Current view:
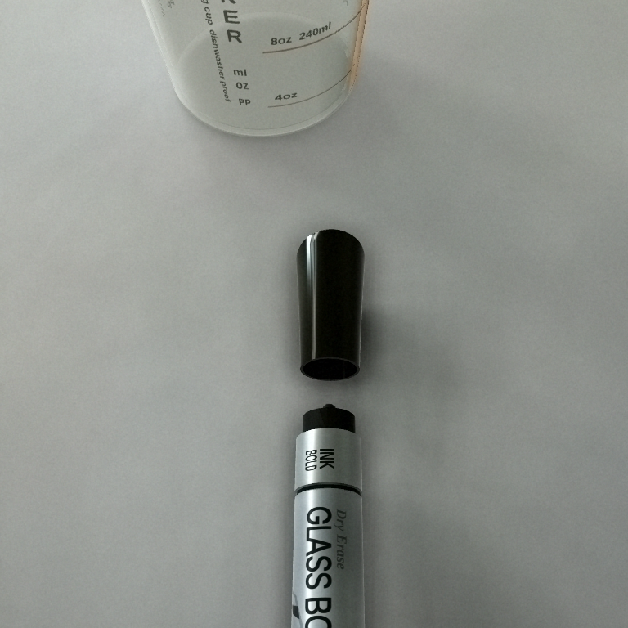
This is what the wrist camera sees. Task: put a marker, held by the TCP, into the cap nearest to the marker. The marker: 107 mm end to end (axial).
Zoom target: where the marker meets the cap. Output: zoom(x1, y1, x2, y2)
zoom(220, 300, 500, 580)
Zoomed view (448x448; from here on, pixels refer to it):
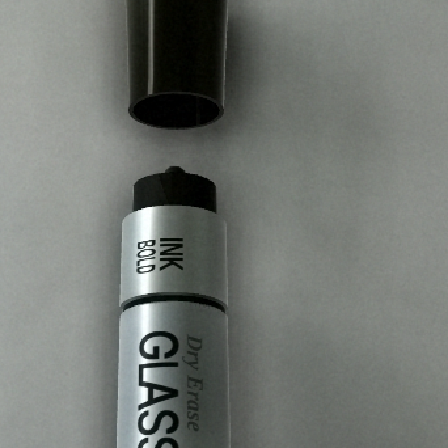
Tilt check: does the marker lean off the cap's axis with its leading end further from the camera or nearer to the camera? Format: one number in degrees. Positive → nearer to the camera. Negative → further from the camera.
-3
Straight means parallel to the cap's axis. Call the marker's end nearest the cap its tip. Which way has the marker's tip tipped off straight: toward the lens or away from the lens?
Away from the lens, by 3°.
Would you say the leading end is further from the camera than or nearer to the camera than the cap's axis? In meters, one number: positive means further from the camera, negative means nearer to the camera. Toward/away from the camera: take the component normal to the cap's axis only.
-0.0048
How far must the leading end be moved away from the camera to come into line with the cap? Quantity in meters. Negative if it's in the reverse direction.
0.0048
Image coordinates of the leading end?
[174, 166]
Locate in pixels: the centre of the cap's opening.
[176, 111]
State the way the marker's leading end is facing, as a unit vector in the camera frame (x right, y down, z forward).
[0.01, -0.86, 0.52]
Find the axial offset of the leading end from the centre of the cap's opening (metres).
0.0116 m
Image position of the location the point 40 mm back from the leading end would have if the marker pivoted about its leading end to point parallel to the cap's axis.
[173, 431]
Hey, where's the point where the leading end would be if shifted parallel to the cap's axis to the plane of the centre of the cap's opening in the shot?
[175, 99]
